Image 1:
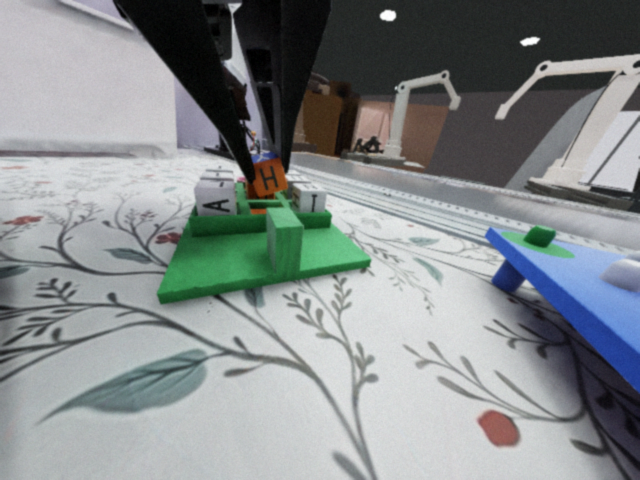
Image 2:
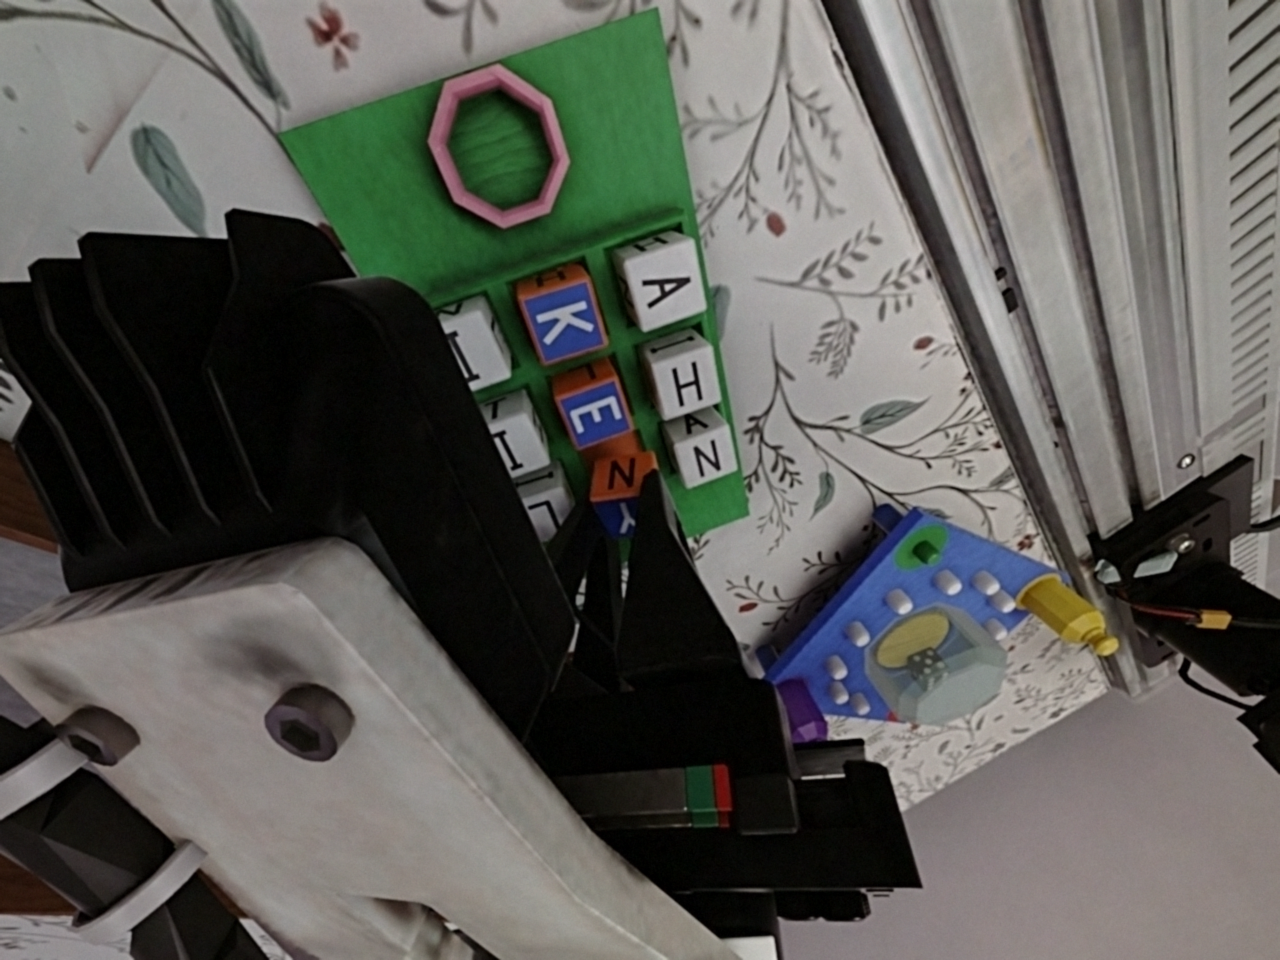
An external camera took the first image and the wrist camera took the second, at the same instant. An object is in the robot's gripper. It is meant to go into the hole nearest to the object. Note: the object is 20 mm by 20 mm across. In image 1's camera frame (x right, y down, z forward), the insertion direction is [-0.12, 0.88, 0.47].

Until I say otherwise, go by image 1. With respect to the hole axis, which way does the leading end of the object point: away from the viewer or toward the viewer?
Away
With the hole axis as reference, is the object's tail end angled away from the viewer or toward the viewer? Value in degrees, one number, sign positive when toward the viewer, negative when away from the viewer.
8.5
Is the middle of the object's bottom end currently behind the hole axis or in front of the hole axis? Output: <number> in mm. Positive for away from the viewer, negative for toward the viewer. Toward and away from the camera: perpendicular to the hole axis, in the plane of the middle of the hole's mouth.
3.5
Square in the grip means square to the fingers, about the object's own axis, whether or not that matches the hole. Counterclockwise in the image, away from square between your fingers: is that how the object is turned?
No
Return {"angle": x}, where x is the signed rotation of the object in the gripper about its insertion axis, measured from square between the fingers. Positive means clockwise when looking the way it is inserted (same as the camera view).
{"angle": 7.9}
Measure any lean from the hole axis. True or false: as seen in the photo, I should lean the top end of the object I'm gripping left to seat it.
False
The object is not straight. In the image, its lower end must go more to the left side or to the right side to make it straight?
left
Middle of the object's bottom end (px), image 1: (271, 188)
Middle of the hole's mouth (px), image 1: (267, 207)
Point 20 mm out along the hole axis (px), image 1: (266, 177)
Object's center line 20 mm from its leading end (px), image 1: (261, 157)
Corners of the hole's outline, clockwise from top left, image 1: (247, 202), (280, 201), (288, 212), (250, 214)
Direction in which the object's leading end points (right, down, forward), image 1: [0.13, 0.76, 0.63]
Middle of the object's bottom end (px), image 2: (631, 475)
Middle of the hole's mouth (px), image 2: (617, 466)
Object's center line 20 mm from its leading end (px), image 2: (627, 517)
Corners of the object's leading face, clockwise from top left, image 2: (595, 457), (653, 448), (665, 491), (610, 499)
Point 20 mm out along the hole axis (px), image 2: (628, 497)
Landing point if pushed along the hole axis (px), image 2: (623, 457)
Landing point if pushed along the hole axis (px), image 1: (271, 205)
